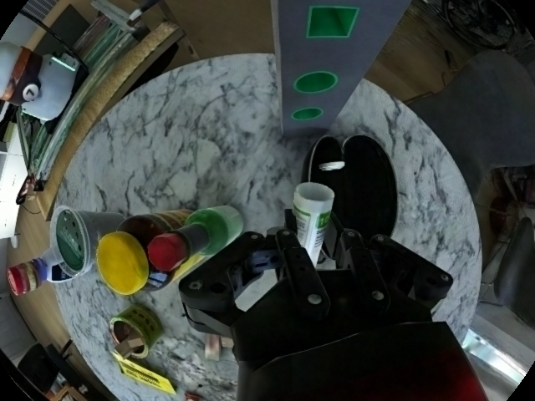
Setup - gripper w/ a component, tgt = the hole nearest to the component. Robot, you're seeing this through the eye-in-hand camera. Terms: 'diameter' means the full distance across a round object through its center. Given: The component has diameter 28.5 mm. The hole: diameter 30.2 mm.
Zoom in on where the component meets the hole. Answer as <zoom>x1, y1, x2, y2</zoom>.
<zoom>110, 0, 440, 330</zoom>
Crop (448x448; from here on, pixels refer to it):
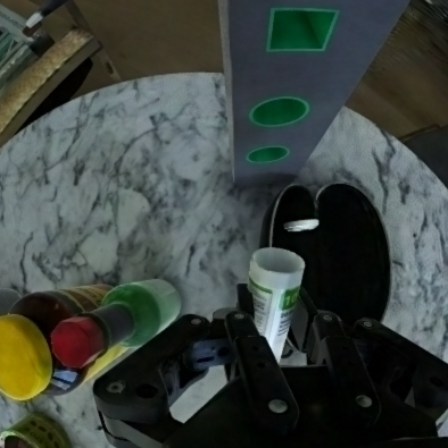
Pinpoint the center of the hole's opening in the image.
x=279, y=112
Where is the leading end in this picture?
x=278, y=259
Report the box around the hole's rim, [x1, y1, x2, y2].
[252, 98, 306, 125]
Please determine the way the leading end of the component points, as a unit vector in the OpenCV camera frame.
[0.05, -0.85, -0.52]
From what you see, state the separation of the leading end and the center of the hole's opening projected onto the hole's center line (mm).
80.1 mm
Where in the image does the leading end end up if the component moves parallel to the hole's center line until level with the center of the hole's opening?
x=254, y=119
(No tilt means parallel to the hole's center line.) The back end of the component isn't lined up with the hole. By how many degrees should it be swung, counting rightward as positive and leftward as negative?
+17°
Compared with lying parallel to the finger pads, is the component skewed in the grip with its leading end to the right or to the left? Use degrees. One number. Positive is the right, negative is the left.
1
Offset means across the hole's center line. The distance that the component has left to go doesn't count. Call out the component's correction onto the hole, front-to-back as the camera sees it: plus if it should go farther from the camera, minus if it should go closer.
-2.6 mm
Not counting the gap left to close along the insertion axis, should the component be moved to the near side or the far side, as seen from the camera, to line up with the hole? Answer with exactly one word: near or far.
near
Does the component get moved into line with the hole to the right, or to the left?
right
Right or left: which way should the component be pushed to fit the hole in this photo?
It should be pushed to the right.
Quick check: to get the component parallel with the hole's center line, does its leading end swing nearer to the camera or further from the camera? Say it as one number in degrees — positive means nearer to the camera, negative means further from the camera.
-28
